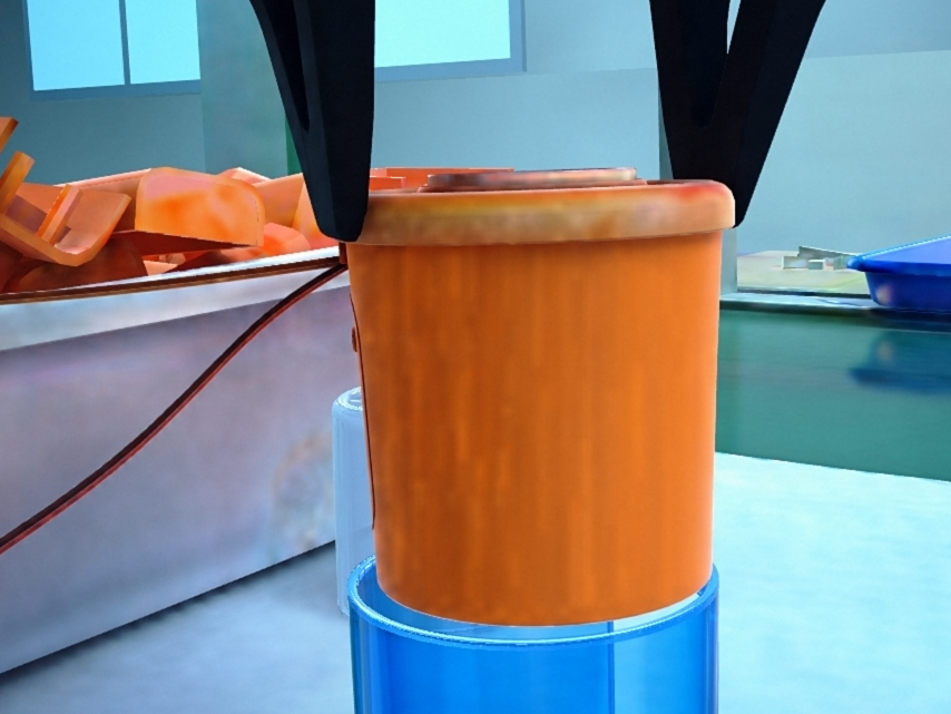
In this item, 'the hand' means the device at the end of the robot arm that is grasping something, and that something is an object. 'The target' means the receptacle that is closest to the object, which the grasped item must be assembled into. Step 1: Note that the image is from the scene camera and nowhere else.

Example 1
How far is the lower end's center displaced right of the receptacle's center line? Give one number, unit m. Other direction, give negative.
0.002
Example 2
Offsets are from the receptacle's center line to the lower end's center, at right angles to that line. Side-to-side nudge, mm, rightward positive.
-2 mm
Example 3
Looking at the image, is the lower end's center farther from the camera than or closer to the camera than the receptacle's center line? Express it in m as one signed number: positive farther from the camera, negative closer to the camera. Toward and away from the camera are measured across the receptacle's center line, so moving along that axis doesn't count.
-0.004
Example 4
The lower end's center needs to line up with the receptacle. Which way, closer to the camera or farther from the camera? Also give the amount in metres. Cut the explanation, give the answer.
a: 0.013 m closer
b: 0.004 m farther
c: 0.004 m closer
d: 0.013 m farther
b
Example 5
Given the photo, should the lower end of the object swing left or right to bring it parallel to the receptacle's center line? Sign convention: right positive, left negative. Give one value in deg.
0
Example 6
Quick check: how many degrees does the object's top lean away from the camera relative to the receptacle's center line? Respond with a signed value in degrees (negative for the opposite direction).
1
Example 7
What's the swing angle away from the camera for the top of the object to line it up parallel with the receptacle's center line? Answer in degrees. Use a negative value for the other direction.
-1
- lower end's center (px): [543, 571]
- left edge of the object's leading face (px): [377, 576]
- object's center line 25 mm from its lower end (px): [538, 405]
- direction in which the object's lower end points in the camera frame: [0.03, 0.99, 0.11]
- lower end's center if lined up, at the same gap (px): [531, 563]
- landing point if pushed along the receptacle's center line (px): [544, 582]
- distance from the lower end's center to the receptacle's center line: 0.004 m
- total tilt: 1 deg
